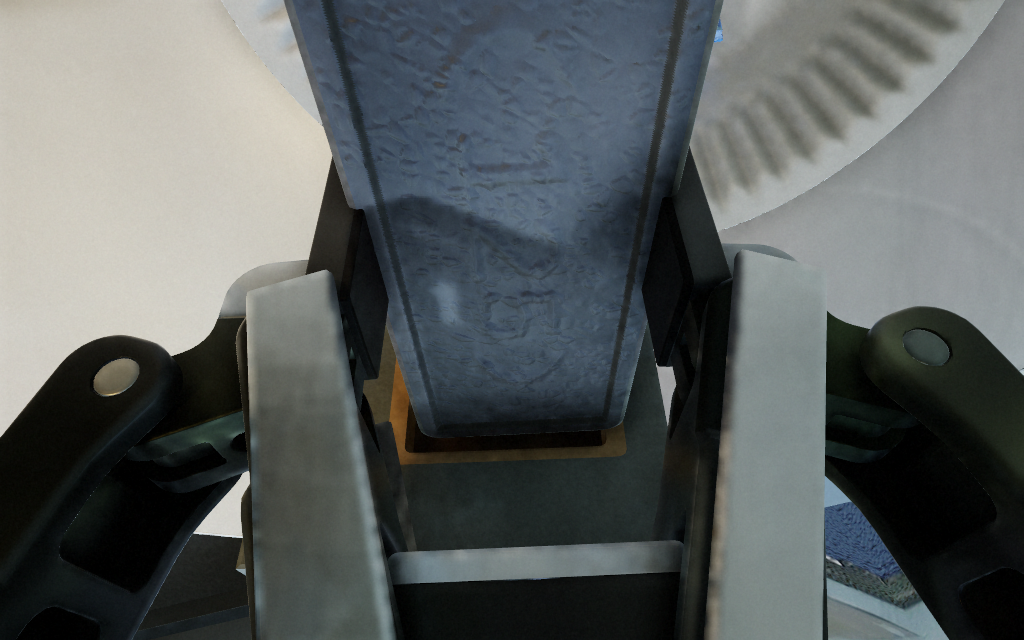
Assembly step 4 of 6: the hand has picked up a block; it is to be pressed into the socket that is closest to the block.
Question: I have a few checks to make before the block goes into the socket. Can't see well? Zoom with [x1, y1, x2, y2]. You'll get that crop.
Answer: [220, 0, 830, 610]
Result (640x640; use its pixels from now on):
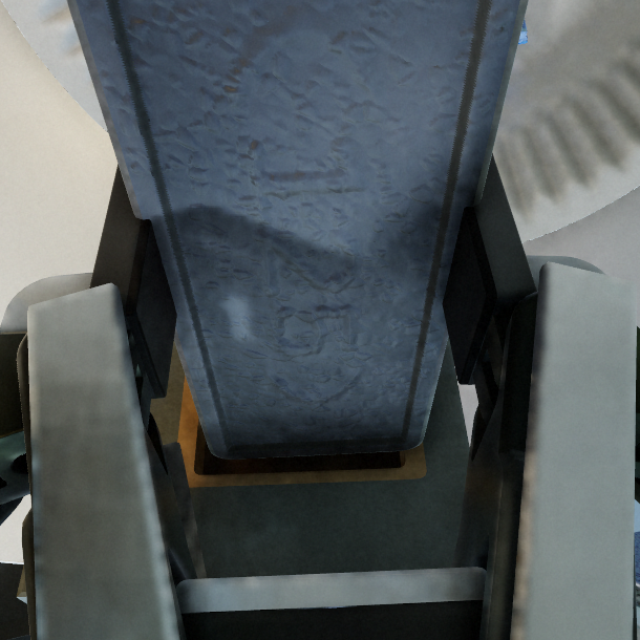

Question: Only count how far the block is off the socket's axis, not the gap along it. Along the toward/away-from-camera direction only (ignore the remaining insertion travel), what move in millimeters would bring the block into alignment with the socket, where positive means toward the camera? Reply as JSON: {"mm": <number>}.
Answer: {"mm": 1}

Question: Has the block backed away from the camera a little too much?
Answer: Yes

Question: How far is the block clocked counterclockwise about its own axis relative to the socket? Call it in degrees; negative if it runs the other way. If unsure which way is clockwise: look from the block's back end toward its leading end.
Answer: 1

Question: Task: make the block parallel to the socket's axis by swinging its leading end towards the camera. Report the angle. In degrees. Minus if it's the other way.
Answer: -1

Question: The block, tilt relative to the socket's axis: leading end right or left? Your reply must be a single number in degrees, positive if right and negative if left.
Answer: -1

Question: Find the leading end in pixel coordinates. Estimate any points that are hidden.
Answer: (313, 402)

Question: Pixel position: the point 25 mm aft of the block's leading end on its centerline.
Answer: (311, 343)

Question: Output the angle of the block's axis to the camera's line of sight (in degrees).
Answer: 31

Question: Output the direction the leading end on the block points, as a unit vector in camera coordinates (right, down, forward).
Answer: [0.03, 0.61, 0.79]

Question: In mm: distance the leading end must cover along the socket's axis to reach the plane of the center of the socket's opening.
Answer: 2 mm

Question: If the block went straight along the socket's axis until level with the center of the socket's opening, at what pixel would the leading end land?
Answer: (314, 406)

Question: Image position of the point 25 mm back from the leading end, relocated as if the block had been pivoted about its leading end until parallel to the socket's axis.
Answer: (309, 345)
